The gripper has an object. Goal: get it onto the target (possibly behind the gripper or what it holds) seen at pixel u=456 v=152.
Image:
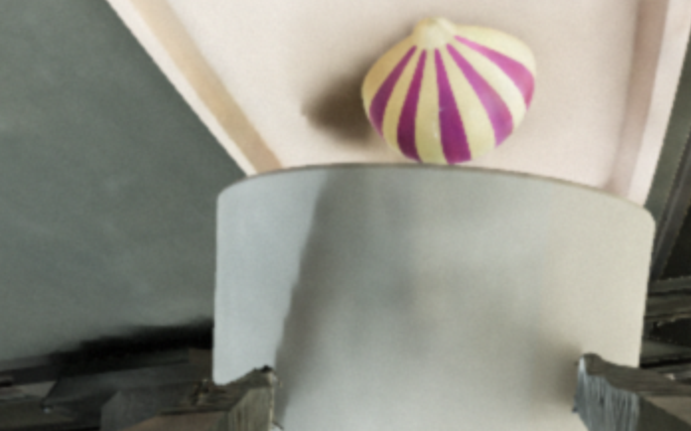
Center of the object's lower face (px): [429, 219]
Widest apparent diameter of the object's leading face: 434 px
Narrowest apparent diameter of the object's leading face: 97 px
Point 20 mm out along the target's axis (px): [463, 208]
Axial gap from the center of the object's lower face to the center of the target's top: 23.1 mm
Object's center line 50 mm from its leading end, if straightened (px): [447, 381]
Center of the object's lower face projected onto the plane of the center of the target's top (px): [422, 154]
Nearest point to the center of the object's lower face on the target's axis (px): [464, 217]

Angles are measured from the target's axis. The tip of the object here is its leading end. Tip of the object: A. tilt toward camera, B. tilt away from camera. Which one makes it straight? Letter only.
B

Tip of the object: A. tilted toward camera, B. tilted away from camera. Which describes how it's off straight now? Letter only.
A

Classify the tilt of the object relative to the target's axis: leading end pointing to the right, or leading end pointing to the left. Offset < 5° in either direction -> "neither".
Right

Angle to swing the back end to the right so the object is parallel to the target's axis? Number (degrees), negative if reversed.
10

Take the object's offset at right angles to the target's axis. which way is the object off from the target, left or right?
left

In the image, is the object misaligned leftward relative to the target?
Yes
